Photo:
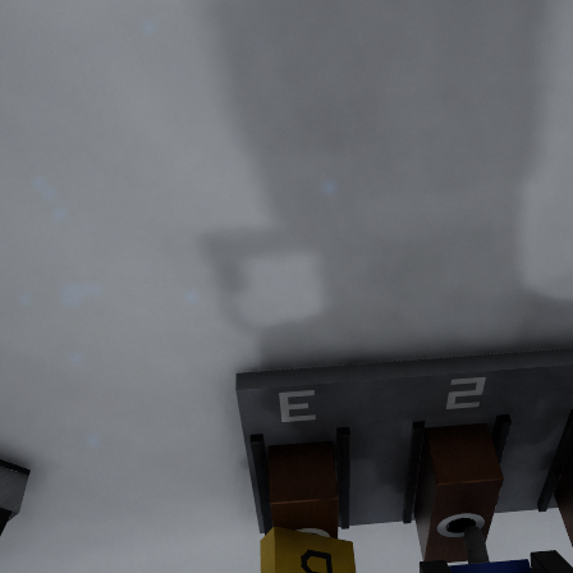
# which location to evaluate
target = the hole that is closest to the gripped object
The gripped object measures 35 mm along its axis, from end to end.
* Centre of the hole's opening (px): (460, 525)
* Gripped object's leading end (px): (471, 528)
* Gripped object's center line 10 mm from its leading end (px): (479, 563)
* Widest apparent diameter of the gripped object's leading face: 18 px
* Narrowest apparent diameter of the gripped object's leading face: 6 px
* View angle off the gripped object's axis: 72°
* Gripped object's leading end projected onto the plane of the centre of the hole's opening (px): (471, 526)
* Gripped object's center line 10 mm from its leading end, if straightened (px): (479, 562)
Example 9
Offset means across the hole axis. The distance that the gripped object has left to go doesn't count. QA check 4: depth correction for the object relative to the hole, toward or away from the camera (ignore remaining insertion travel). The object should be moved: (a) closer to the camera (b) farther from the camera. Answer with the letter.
a
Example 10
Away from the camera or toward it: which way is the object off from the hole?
away
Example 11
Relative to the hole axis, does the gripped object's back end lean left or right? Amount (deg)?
2° left
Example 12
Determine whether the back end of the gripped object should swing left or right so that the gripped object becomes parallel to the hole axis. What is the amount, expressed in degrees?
2° right
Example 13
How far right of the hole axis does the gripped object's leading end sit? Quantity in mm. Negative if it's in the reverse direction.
3
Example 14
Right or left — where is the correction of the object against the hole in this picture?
Left
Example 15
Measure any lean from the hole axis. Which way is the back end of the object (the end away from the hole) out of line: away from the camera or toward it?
Away from the camera
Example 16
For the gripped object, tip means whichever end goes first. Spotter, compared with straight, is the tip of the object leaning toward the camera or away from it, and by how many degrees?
Toward the camera, 8°
